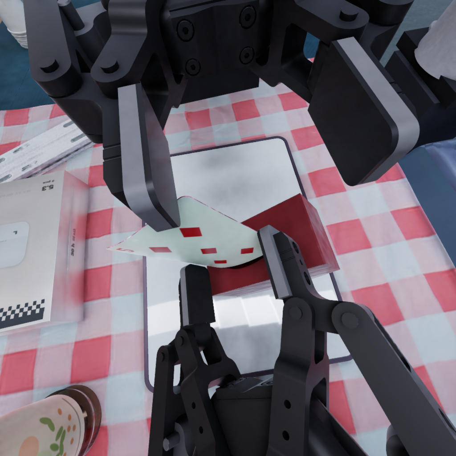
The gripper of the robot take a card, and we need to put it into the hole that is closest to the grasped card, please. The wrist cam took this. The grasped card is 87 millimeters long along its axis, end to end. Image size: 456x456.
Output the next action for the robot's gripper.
Tilt the card's tail end 3 degrees away from the camera, pivoting on its leading end. Move the card 3 mm away from the camera. Then push it straight in.

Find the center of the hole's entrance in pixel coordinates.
(250, 259)

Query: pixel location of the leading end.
(248, 259)

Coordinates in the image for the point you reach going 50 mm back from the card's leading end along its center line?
(200, 246)

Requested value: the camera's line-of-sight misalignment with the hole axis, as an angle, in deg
34 degrees

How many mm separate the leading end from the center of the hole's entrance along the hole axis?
7 mm

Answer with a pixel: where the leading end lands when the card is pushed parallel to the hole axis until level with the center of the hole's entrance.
(253, 260)

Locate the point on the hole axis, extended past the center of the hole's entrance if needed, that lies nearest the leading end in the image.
(245, 258)
